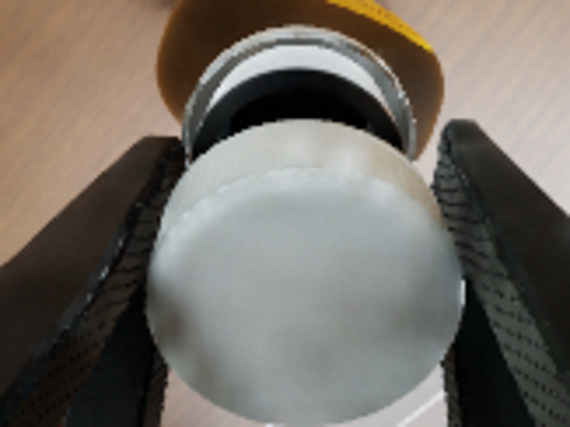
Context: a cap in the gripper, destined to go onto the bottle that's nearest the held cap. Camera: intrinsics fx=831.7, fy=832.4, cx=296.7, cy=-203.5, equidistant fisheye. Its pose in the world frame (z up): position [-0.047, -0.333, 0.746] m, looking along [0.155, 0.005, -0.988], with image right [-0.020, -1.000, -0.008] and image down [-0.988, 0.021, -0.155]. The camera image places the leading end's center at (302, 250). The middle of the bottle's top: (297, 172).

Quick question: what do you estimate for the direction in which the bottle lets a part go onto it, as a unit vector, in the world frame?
[0.00, 0.00, -1.00]
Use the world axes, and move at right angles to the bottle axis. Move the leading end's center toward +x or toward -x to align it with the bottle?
+x
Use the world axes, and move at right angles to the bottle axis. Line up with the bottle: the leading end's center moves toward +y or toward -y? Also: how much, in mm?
+y, 0.4 mm
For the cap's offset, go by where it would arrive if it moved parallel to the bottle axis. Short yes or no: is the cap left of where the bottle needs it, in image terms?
No
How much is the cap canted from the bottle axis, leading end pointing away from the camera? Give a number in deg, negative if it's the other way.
-4
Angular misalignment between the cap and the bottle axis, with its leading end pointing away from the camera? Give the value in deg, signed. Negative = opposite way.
-4
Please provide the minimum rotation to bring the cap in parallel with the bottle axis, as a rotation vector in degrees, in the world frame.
[-1, 4, 0]
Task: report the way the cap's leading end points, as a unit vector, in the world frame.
[0.07, 0.02, -1.00]
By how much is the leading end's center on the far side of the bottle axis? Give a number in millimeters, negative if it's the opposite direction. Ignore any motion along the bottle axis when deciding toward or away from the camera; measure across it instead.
7.2
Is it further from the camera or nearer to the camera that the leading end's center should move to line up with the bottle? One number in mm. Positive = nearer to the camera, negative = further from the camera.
7.2
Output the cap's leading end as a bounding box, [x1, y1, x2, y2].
[160, 119, 443, 363]
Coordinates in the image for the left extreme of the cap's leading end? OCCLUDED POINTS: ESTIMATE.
(160, 245)
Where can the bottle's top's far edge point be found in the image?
(296, 270)
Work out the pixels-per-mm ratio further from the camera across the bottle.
8.2
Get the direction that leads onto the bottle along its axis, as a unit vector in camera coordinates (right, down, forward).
[0.01, 0.16, 0.99]
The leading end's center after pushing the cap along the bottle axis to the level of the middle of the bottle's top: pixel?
(302, 229)
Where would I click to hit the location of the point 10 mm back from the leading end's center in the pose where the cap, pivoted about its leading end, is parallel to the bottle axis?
(302, 287)
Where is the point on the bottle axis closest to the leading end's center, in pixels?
(297, 189)
